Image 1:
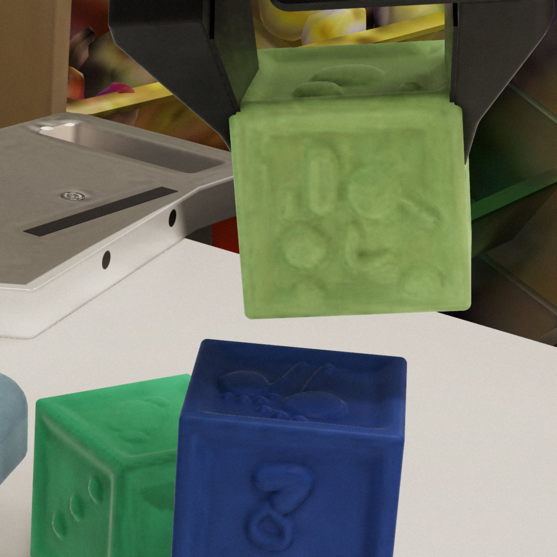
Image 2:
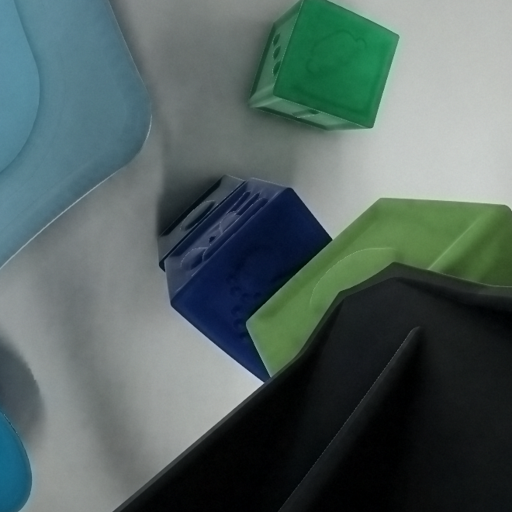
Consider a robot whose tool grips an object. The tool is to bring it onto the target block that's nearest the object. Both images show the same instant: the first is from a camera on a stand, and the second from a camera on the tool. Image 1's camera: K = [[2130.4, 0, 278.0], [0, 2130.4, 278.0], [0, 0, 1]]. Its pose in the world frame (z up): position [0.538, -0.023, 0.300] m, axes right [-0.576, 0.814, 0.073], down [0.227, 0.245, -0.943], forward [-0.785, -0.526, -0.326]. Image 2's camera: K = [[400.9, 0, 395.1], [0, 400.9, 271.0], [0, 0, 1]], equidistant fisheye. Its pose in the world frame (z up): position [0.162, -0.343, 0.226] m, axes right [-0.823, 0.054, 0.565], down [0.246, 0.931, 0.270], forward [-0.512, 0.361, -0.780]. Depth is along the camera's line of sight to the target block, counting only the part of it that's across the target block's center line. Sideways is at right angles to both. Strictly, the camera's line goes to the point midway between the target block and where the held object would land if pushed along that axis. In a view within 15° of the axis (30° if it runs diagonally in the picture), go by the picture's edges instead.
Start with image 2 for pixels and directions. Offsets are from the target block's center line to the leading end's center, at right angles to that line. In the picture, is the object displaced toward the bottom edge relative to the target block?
No
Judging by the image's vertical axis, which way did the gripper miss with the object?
Up
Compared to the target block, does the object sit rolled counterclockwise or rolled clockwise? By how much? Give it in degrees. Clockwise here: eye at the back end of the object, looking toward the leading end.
Clockwise, 1°
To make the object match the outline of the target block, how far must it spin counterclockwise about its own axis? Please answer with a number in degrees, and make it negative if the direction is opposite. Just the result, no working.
1
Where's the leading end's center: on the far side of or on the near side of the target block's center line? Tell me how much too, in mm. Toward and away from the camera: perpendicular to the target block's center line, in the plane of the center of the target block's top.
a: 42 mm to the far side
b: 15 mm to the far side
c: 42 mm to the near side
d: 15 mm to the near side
b
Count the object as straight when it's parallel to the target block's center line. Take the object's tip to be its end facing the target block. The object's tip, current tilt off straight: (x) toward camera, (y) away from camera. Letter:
y
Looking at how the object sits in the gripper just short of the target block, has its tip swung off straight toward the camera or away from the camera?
Its tip has swung 8° away from the camera.
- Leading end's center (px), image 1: [362, 278]
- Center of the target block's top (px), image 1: [298, 384]
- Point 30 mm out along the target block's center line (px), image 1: [307, 269]
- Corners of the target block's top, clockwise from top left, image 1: [200, 336], [406, 355], [405, 437], [178, 416]
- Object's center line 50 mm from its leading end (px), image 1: [351, 83]
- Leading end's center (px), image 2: [367, 319]
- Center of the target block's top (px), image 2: [281, 298]
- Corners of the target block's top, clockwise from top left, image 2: [168, 305], [291, 184], [376, 292], [277, 395]
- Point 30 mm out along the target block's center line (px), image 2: [317, 334]
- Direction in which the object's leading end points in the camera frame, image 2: [-0.48, -0.18, 0.86]
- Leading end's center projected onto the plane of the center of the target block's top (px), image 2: [333, 294]
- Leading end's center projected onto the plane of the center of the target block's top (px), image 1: [354, 368]
